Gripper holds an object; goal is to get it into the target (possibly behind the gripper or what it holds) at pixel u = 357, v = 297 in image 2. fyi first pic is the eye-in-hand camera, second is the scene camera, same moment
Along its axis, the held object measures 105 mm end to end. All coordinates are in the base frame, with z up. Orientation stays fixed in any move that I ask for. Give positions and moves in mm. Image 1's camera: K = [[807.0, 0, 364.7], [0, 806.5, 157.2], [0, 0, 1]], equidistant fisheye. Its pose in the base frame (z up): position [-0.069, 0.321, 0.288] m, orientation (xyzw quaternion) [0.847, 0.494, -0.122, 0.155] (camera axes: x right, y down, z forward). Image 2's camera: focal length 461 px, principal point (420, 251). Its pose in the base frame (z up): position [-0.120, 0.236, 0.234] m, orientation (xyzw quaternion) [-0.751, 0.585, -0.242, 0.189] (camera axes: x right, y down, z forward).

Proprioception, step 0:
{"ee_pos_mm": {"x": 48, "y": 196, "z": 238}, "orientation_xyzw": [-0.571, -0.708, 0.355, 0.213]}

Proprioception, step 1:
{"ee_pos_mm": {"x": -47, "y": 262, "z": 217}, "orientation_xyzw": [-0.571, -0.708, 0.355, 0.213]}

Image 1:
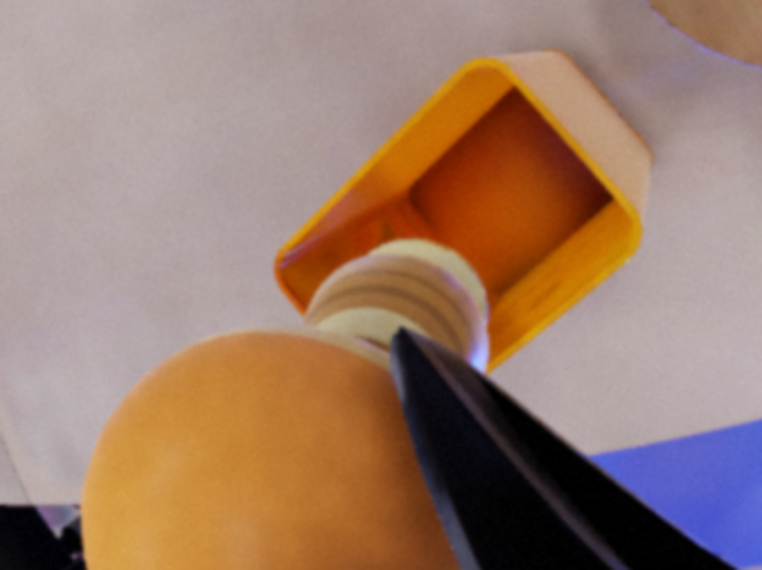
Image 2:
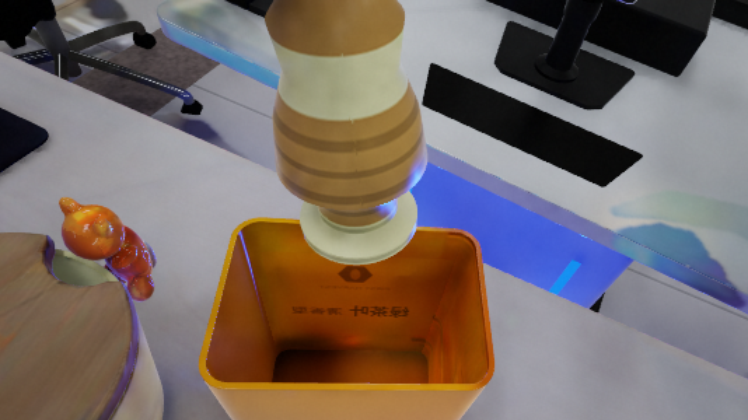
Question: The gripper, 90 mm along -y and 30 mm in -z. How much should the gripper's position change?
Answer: {"x": 0, "y": -90, "z": -30}
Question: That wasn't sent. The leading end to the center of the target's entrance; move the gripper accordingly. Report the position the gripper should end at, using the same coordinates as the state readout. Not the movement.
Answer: {"x": -51, "y": 260, "z": 182}
